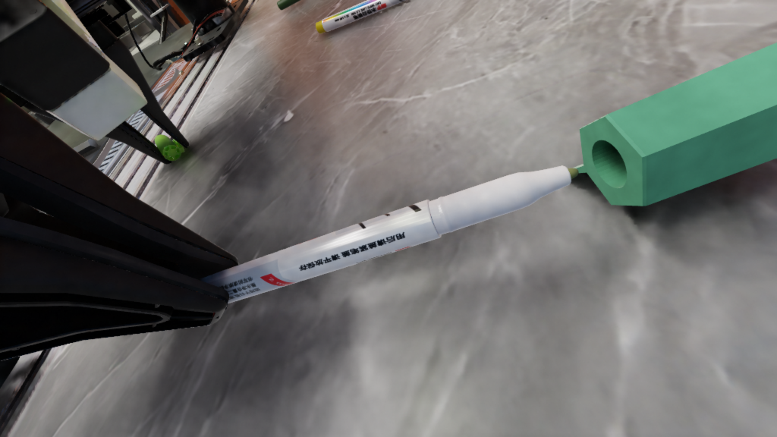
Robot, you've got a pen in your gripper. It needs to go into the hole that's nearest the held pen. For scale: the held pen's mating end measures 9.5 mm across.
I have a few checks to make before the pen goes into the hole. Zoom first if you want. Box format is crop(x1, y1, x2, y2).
crop(410, 0, 720, 310)
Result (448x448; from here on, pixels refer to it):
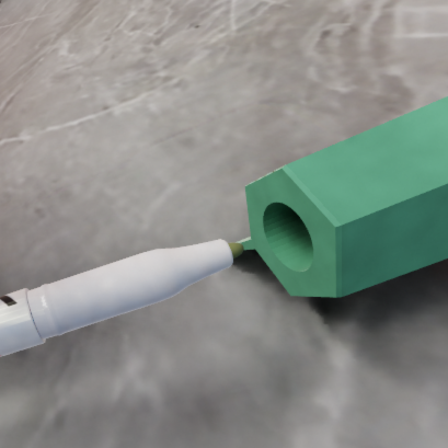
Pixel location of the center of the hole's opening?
(286,237)
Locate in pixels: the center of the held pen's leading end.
(243,246)
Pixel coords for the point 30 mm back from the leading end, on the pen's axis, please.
(49,310)
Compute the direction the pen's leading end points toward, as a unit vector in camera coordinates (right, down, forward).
[0.91, -0.31, -0.29]
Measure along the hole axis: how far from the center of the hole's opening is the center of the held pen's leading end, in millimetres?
6.9 mm
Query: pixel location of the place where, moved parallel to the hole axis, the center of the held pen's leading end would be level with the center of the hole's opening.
(292,227)
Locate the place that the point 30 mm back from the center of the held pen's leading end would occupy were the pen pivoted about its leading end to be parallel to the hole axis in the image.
(52,323)
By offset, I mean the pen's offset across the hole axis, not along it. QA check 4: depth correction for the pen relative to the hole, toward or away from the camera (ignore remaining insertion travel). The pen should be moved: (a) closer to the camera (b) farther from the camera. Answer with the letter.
b
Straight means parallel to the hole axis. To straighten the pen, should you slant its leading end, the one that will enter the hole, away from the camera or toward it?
away
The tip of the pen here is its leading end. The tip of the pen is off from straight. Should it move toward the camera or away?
away
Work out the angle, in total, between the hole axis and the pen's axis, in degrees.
7°
